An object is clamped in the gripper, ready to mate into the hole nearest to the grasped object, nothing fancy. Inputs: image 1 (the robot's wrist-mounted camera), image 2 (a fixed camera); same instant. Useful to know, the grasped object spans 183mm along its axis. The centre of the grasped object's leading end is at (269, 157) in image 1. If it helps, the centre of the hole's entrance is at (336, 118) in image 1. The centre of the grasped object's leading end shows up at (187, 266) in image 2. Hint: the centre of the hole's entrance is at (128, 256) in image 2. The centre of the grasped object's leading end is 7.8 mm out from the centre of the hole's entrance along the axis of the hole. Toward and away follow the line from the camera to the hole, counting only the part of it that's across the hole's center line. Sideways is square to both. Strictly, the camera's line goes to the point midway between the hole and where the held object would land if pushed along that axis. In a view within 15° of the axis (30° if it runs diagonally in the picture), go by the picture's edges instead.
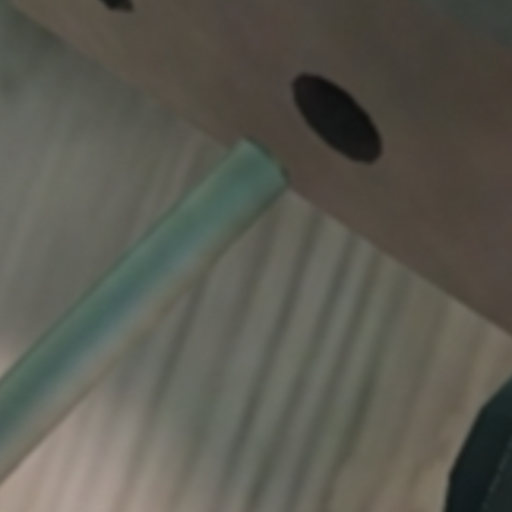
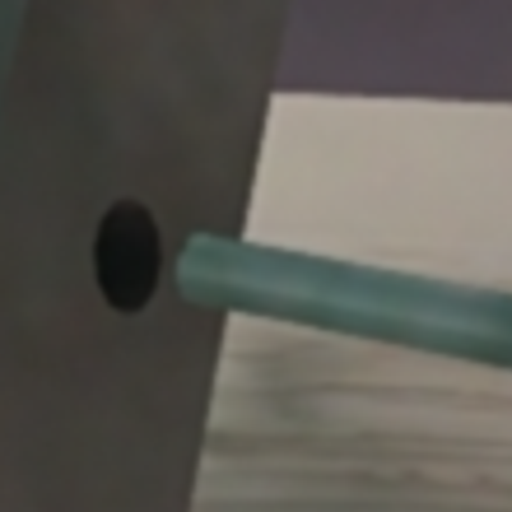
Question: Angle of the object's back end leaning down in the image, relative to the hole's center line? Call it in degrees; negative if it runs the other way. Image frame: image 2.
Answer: 10

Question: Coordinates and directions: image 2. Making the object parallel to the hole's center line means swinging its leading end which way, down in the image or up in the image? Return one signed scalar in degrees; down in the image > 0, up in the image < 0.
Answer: 10

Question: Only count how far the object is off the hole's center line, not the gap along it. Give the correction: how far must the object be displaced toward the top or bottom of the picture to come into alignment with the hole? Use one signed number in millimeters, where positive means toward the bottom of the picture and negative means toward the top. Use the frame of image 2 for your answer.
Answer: -1.0 mm

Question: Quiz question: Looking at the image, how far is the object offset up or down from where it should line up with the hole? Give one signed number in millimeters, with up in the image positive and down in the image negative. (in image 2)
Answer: -1.0 mm

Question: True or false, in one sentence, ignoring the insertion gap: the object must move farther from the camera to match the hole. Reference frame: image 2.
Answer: True, it must move farther from the camera.

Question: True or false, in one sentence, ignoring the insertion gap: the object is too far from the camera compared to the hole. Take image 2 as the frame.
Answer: False, it is not too far from the camera.

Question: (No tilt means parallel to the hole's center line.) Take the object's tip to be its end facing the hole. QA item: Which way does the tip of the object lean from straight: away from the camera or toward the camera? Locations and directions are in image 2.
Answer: The tip leans 8° toward the camera.

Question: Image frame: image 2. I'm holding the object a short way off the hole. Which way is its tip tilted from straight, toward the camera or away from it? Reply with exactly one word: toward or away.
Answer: toward

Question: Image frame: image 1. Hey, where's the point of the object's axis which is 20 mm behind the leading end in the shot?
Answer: (107, 322)

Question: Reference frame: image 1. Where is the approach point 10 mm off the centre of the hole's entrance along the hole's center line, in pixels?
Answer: (267, 190)

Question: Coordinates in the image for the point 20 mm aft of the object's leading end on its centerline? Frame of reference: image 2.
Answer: (390, 306)

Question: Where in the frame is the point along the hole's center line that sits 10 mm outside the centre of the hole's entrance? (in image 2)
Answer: (217, 256)

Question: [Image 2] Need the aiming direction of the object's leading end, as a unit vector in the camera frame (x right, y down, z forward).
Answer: [-0.91, -0.21, 0.34]

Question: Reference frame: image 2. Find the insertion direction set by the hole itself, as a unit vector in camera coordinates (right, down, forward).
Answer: [-0.87, -0.06, 0.49]

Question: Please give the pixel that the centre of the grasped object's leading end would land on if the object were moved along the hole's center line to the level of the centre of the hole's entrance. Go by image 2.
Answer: (118, 266)

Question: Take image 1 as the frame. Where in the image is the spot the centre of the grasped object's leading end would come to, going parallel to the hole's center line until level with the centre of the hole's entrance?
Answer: (322, 103)
